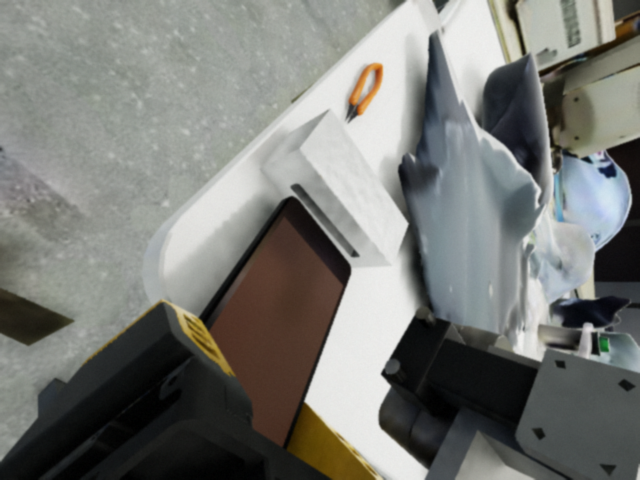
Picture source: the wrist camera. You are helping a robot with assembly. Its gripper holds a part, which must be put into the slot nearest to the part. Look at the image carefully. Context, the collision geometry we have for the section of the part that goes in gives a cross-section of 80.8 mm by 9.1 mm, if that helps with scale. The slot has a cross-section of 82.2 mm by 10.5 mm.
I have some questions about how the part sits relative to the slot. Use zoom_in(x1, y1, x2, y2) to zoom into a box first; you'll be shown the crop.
zoom_in(130, 90, 470, 430)
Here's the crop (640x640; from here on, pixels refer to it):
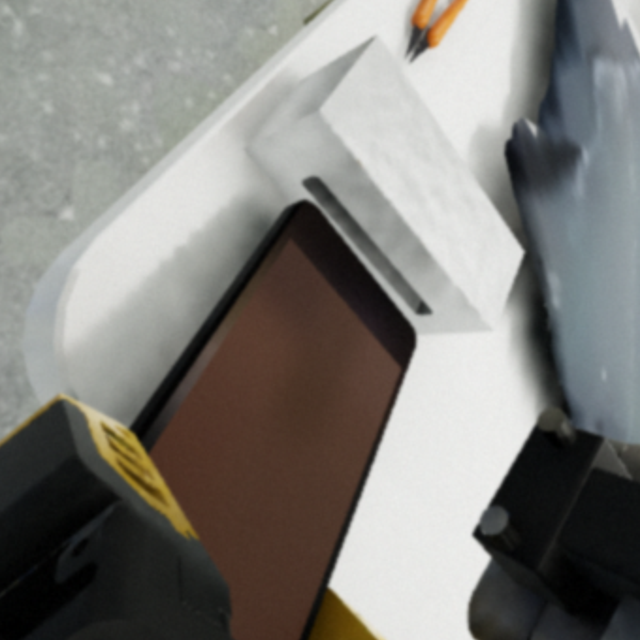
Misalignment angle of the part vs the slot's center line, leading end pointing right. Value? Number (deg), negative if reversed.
-2
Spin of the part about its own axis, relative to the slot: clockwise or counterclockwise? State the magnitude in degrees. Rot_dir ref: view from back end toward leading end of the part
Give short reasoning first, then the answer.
Across its leading end, its midline runs from [305, 200] to [410, 331]
Matched to the slot, that would run from [304, 201] to [410, 330]
So it's rolled about 0°
So: 0 deg
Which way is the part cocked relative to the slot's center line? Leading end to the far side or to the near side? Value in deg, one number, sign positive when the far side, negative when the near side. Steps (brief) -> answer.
Leading end at [361, 270]
50 mm back along its center line: [311, 369]
If it were straight, that would be at [301, 375]
The difference has a component of 7.9 px to the near side
At about 0.99 px/mm, that's 7.9 / 0.99 = 8.0 mm
Its back end leans asin(8.0 / 50) = 9° that way, so its leading end points to the far side
So: 9
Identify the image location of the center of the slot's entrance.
[371, 252]
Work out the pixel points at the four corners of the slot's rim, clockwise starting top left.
[299, 180], [316, 174], [435, 314], [416, 315]
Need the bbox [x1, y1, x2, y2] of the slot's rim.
[299, 174, 435, 315]
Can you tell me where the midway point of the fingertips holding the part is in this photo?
[222, 529]
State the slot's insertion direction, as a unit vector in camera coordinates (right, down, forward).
[0.42, -0.75, 0.51]
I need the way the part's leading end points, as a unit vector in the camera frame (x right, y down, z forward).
[0.35, -0.69, 0.64]
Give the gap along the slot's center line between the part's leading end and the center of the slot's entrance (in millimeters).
10.3 mm
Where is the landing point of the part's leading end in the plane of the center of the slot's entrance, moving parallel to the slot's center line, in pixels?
[372, 252]
